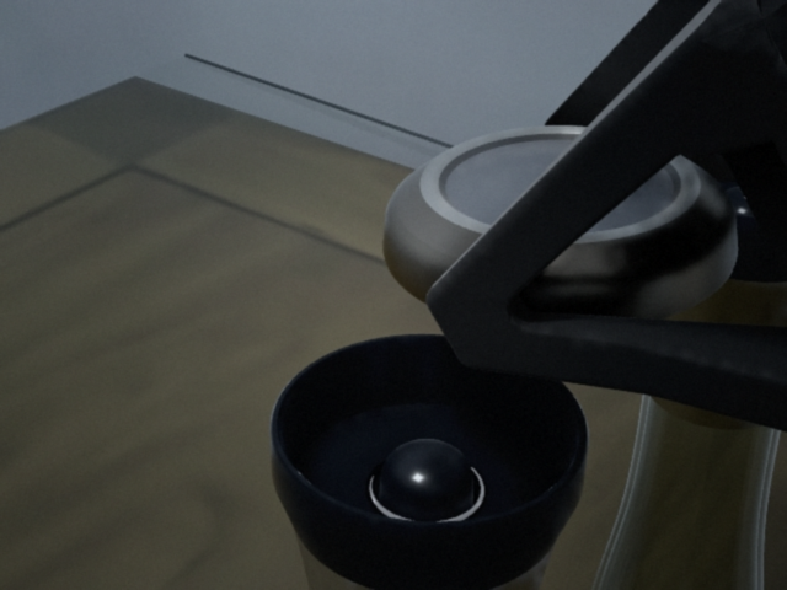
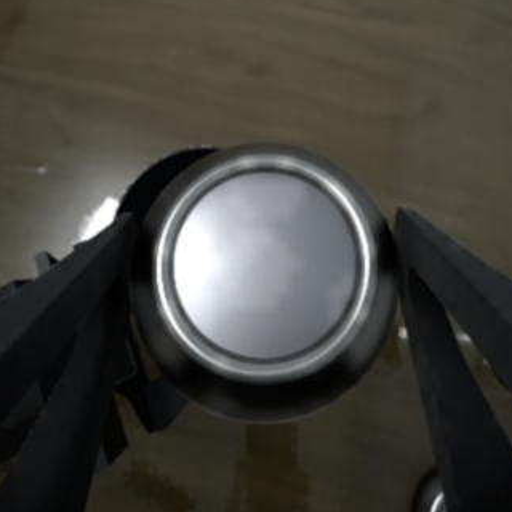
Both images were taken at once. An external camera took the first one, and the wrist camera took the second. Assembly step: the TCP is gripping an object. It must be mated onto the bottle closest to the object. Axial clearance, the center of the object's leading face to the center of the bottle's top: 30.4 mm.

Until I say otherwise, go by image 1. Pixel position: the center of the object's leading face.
(557, 243)
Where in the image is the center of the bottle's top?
(429, 419)
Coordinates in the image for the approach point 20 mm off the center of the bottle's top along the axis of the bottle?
(433, 330)
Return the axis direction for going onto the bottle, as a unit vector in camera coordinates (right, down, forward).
[-0.02, 0.85, 0.52]
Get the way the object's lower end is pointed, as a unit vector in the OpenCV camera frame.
[0.05, 0.87, 0.49]
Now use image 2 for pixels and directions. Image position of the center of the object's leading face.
(265, 267)
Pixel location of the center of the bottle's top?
(200, 229)
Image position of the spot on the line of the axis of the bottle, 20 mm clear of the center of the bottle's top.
(190, 214)
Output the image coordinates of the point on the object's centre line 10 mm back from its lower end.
(265, 257)
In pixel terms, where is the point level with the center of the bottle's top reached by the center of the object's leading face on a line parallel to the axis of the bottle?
(266, 280)
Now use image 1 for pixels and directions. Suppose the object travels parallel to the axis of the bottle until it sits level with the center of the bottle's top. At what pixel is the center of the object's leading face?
(544, 379)
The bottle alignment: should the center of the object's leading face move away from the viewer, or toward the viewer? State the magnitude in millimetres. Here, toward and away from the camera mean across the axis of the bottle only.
toward, 16 mm
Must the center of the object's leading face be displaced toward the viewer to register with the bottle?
yes
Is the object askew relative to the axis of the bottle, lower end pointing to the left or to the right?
right
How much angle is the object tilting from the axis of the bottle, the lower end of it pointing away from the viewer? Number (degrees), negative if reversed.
-1.7
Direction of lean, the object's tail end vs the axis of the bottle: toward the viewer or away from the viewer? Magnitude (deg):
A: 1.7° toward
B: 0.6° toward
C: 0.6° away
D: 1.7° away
D
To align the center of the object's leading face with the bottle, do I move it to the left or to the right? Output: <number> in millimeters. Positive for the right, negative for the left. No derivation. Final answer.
-21
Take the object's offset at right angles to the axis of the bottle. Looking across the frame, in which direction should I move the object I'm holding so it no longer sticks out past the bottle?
To the left.
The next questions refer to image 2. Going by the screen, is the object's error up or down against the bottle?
The error is down on the screen.
